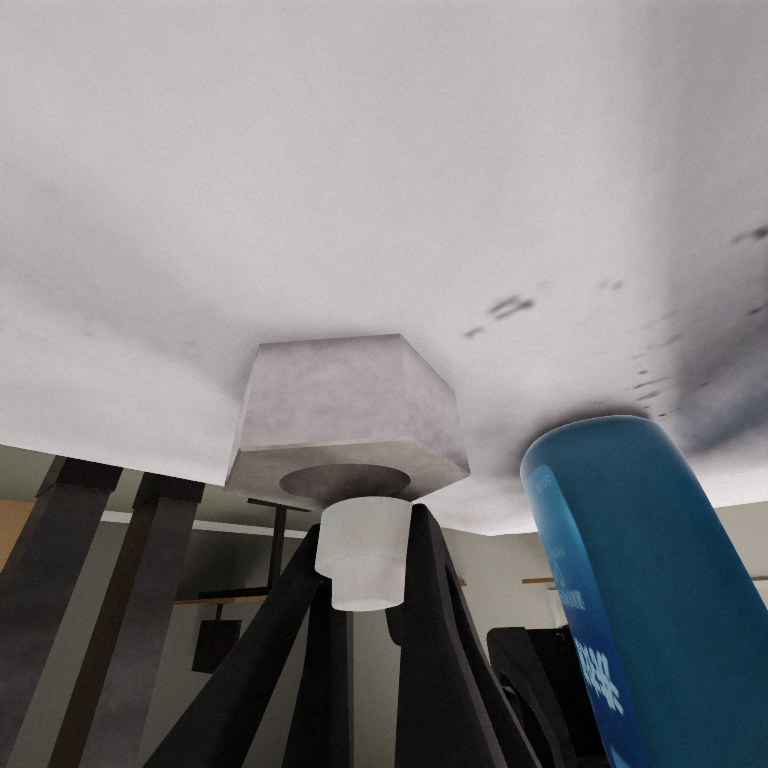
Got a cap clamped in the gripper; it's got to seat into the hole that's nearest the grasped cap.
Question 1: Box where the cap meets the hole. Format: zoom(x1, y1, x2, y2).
zoom(200, 380, 520, 700)
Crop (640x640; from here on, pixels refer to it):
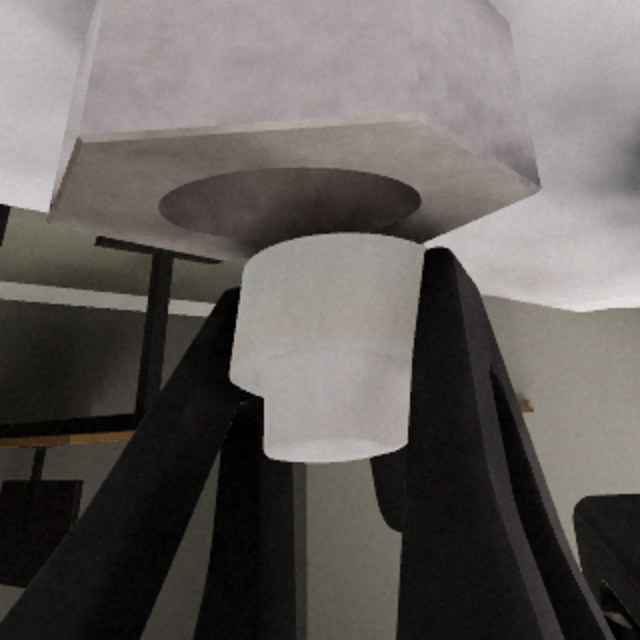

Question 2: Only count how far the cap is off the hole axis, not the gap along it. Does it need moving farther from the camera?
No.

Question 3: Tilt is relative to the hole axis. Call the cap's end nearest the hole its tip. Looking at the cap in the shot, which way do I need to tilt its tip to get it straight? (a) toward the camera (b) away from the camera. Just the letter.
a

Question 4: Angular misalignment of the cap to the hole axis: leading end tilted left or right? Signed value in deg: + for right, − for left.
2

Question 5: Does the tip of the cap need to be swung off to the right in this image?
No.

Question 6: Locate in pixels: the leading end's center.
x=347, y=276

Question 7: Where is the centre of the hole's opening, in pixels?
x=292, y=209

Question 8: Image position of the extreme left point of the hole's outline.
x=160, y=214

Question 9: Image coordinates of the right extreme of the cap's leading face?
x=449, y=276

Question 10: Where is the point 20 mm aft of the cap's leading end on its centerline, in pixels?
x=346, y=428

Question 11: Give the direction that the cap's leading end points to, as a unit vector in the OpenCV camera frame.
[-0.02, -0.73, 0.68]

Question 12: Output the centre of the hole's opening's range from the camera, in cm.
8.9 cm

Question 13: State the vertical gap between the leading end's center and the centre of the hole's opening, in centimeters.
0.47 cm

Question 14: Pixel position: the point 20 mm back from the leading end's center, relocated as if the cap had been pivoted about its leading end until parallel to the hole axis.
x=352, y=431

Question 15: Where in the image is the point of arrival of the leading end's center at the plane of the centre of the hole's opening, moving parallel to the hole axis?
x=346, y=244
